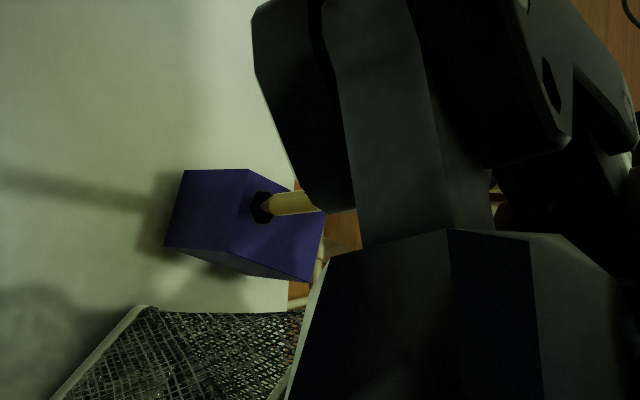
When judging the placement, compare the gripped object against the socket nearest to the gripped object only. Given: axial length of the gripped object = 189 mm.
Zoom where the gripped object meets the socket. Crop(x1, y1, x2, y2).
crop(220, 150, 330, 260)
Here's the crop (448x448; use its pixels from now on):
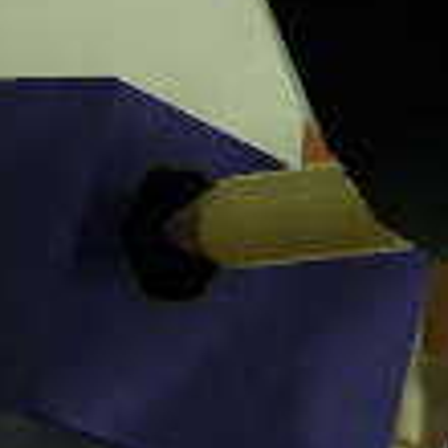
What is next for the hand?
Tilt the gripped object's tail end 5.4 deg down in the image and 7.6 deg away from the camera, pivoting on its leading end. Move the gripped object 2.9 mm away from the camera. Then slide it straight in.
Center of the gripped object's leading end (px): [159, 233]
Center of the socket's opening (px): [175, 234]
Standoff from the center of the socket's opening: 0.9 mm
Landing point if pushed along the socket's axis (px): [152, 233]
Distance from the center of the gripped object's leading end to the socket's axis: 2.9 mm
